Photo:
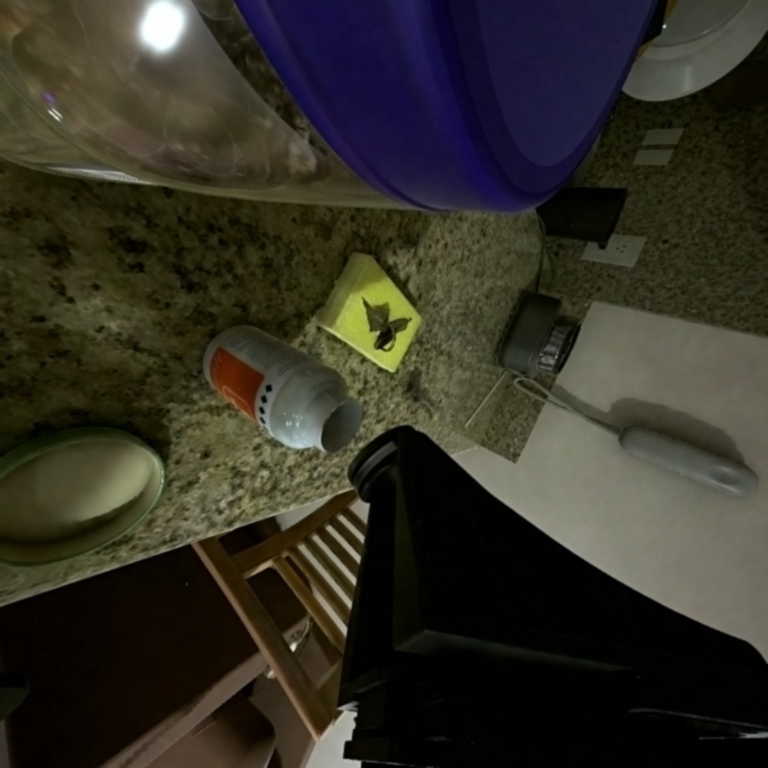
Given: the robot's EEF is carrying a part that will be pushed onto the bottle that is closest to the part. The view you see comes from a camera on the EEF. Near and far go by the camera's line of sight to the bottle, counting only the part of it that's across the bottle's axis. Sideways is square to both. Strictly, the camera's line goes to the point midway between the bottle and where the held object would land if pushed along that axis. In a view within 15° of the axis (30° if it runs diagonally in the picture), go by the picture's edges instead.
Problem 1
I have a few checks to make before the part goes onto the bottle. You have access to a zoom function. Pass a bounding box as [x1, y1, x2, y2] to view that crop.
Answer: [300, 380, 470, 550]
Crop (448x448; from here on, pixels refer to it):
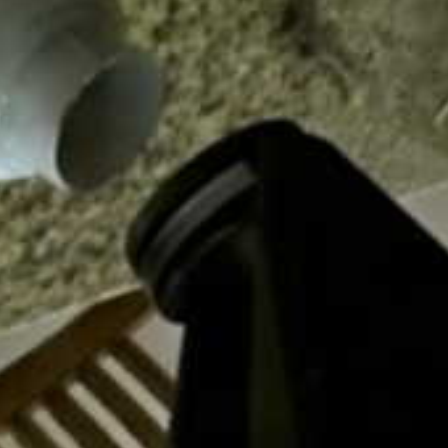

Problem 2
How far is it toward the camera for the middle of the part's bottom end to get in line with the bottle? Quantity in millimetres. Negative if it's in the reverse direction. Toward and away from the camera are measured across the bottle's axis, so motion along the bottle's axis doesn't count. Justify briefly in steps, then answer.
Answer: Leading end at (217, 194), bottle at (113, 123)
Gap along the axis ≈ 24.6 mm
Pushed straight on, it lands at (124, 134)
Its miss has a component of 15.3 px away from the camera
Scale that way ≈ 2.79 px/mm
Offset = 15.3 / 2.79 = 5.5 mm
Answer: 5.5

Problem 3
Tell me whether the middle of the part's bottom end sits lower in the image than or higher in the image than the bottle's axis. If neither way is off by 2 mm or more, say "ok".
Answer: ok

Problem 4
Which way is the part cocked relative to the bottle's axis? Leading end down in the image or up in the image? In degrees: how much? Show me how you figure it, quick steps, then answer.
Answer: Leading end at (217, 194)
10 mm back along its center line: (248, 236)
If it were straight, that would be at (259, 221)
The difference has a component of 18.3 px down in the image
At about 5.67 px/mm, that's 18.3 / 5.67 = 3.2 mm
Its rear end leans asin(3.2 / 10) = 19° that way, so its leading end points up in the image
Answer: up, 19 degrees

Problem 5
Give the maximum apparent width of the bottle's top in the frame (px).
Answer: 164 px

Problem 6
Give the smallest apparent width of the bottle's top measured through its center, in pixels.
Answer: 91 px

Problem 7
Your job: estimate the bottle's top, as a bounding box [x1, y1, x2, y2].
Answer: [49, 50, 168, 195]

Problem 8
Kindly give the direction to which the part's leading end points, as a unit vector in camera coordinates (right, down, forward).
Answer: [-0.56, -0.64, 0.52]

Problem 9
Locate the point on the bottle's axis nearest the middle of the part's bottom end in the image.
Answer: (207, 184)
